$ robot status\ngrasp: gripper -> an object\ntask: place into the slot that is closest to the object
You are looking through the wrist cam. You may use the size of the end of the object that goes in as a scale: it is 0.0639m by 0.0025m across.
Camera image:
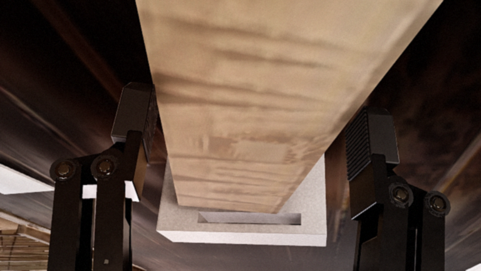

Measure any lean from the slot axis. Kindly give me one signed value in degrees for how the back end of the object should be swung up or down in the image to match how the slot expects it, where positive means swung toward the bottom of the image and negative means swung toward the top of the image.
-3°

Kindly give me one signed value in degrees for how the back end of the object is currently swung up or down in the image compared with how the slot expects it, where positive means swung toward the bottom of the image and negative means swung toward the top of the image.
+3°

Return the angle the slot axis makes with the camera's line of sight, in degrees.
17 degrees

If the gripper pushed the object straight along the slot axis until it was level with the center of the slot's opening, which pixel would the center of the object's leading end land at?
(230, 212)

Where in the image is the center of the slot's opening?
(248, 218)

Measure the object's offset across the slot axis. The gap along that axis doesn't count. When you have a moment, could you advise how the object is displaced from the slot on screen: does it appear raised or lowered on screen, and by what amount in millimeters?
Raised, 4.6 mm

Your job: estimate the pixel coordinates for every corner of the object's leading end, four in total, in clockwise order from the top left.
(179, 201), (276, 210), (276, 214), (178, 205)

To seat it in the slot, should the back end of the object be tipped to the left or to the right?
left

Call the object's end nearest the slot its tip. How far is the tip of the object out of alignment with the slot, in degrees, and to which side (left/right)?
15 degrees, left

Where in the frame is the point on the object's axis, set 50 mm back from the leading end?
(233, 186)

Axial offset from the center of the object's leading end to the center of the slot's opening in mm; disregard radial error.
10.2 mm

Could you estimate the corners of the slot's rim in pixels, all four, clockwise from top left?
(198, 211), (301, 213), (301, 225), (197, 223)

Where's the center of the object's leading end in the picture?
(228, 207)

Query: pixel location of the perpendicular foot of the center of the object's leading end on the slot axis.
(245, 214)
